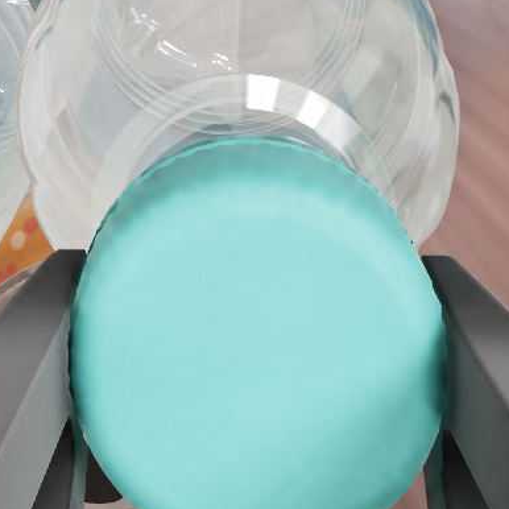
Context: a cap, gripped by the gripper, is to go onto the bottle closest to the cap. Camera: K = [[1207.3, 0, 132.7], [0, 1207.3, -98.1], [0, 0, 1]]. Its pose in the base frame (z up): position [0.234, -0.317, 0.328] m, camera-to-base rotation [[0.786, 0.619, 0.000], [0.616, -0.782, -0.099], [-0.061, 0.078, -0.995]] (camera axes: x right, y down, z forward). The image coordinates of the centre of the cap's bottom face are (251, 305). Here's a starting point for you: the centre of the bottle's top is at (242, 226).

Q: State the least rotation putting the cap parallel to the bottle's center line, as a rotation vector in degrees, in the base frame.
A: [4, 3, 0]
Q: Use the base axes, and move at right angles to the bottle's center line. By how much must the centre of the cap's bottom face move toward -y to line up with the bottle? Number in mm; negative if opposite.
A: -1.3
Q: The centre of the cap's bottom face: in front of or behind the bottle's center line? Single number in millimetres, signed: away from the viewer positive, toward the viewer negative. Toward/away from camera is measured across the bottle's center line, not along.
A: 2.0
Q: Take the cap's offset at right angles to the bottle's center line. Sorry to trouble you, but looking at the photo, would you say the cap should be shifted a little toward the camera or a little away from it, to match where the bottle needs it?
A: toward
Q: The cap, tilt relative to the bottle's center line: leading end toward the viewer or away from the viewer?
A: away
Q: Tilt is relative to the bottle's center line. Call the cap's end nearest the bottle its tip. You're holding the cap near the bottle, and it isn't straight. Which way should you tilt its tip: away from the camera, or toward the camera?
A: toward
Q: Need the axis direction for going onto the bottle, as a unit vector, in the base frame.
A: [0.00, 0.00, -1.00]
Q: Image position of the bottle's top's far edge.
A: (255, 376)
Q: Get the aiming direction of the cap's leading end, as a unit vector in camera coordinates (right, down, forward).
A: [0.07, 0.01, 1.00]
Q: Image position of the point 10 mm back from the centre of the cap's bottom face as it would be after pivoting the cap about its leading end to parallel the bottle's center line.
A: (255, 354)
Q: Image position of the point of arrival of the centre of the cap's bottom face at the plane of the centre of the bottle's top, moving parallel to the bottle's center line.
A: (246, 245)
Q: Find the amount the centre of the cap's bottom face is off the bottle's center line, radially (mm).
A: 2.0 mm
